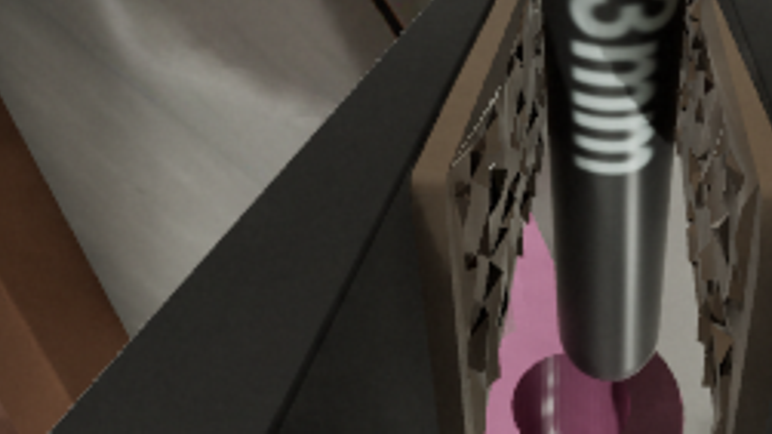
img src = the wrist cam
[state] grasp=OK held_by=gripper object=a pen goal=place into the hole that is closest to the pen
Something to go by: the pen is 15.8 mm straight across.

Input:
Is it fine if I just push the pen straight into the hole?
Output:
Not yet. Swing the pen's tail end 14° farther from the camera, pivoting on its leading end. Move the pen 6 mm left. Then slide it straight in.
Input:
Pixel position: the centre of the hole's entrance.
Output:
(571, 400)
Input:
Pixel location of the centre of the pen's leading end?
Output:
(608, 335)
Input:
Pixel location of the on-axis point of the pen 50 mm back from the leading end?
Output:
(612, 81)
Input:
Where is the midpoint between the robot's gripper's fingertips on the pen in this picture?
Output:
(614, 31)
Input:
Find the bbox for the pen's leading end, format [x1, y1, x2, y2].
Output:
[560, 291, 657, 385]
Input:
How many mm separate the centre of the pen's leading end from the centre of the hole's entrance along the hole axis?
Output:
13 mm
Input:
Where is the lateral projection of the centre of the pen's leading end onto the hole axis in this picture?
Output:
(571, 336)
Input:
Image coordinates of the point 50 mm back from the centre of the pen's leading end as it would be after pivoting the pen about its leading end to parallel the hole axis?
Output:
(614, 34)
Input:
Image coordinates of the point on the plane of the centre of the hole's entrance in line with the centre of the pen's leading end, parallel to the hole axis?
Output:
(607, 399)
